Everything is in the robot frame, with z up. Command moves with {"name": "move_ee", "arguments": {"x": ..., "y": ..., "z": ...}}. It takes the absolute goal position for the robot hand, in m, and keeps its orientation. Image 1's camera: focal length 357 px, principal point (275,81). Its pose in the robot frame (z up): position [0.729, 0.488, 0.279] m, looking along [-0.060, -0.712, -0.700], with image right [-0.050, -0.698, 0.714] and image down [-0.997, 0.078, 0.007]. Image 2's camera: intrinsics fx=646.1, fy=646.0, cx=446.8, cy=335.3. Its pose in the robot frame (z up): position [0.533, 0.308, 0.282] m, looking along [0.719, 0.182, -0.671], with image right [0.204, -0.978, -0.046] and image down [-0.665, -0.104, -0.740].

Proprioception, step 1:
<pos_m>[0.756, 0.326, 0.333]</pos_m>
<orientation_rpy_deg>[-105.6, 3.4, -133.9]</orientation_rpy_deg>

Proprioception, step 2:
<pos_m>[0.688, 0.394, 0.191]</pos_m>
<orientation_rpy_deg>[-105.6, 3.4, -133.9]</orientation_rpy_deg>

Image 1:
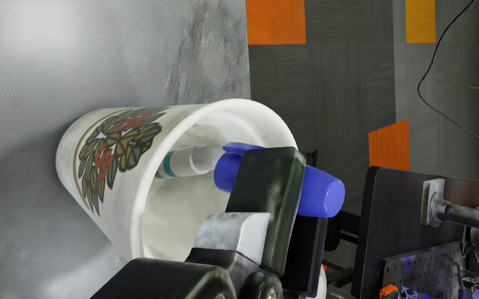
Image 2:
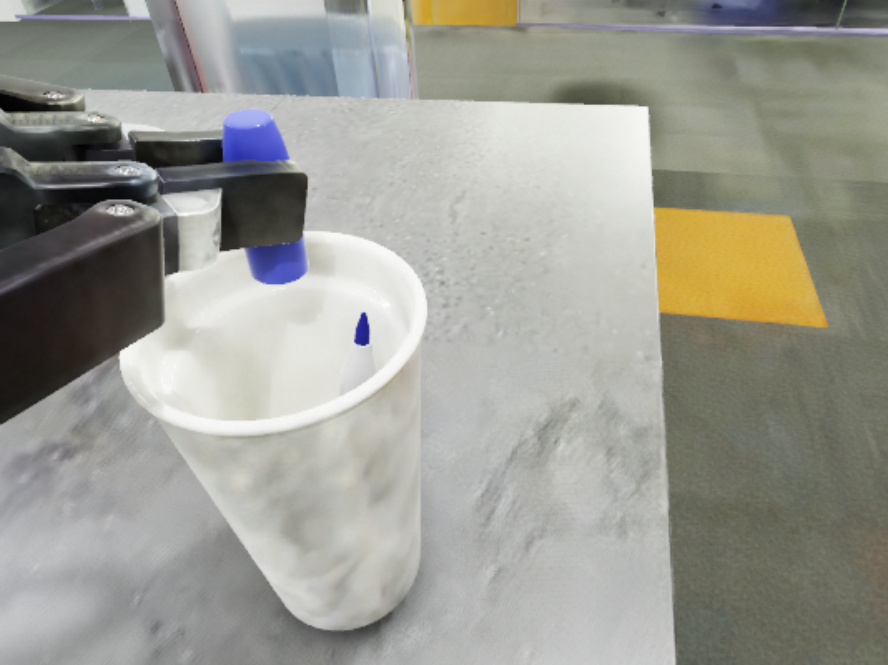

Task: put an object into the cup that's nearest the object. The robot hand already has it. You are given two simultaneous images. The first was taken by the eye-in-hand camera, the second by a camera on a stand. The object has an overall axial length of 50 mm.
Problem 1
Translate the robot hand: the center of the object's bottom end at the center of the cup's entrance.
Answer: {"name": "move_ee", "arguments": {"x": 0.671, "y": 0.389, "z": 0.187}}
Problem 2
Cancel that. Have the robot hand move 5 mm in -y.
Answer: {"name": "move_ee", "arguments": {"x": 0.688, "y": 0.389, "z": 0.191}}
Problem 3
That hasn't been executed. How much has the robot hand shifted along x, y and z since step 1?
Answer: [-0.068, 0.068, -0.142]
